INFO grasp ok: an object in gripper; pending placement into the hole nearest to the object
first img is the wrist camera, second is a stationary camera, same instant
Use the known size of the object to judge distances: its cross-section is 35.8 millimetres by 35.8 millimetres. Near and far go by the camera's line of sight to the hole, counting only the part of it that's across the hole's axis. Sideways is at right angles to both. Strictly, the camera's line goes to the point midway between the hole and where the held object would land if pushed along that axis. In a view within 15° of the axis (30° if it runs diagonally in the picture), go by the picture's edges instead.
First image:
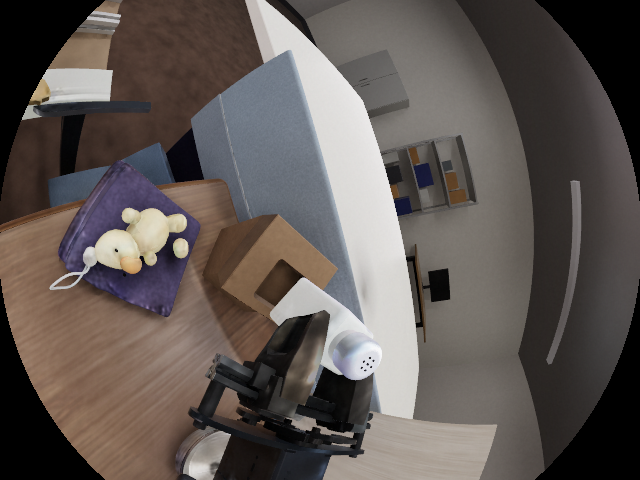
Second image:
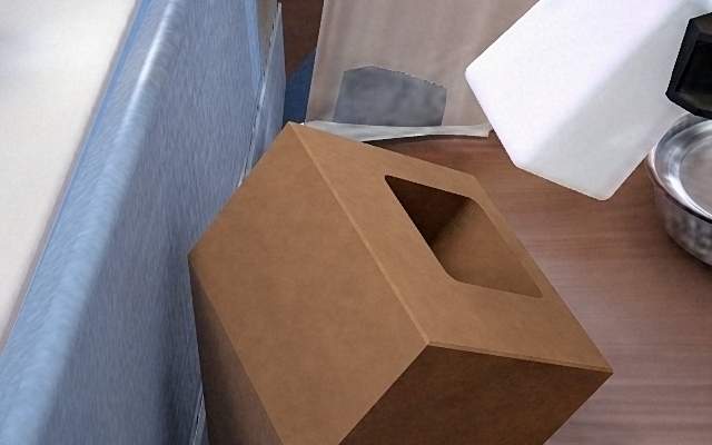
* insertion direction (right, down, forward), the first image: [-0.49, -0.09, 0.87]
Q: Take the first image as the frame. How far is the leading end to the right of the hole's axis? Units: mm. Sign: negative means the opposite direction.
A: 2.5
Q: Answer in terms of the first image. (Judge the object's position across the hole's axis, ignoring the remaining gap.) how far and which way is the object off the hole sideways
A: 2.5 mm right
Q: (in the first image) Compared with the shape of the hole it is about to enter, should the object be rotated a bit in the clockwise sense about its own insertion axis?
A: No
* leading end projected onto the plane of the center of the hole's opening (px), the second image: (460, 222)
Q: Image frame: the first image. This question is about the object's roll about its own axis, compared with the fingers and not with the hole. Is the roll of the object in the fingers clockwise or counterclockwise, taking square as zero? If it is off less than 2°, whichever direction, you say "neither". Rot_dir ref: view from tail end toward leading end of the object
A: clockwise
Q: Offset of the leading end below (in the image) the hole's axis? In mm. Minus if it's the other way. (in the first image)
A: 6.2
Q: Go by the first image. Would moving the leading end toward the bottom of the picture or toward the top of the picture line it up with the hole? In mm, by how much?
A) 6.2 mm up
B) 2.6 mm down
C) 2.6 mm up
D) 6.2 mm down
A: A
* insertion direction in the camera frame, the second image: [-0.58, 0.71, 0.41]
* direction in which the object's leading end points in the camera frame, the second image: [-0.61, 0.66, 0.44]
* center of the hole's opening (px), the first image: (283, 289)
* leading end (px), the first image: (301, 309)
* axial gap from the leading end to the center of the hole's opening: 28.9 mm
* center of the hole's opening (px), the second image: (464, 236)
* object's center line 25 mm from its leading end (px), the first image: (317, 322)
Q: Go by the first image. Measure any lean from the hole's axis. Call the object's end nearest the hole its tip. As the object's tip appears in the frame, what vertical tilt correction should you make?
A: Tip tilted up
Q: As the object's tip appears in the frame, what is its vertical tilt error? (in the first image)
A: Tip tilted down
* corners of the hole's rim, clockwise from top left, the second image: (380, 172), (475, 199), (547, 300), (451, 280)
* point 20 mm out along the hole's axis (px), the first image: (293, 297)
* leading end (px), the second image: (531, 140)
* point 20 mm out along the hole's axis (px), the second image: (513, 179)
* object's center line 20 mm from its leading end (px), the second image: (586, 83)
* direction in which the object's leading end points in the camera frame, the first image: [-0.44, -0.06, 0.90]
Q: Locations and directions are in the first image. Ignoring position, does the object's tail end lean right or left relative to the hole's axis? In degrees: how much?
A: 3° left
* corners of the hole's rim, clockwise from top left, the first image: (280, 257), (313, 283), (287, 319), (251, 296)
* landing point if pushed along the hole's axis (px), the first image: (287, 296)
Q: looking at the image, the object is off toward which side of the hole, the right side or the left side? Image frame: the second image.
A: the left side
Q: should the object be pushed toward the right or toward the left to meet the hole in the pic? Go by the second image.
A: toward the right
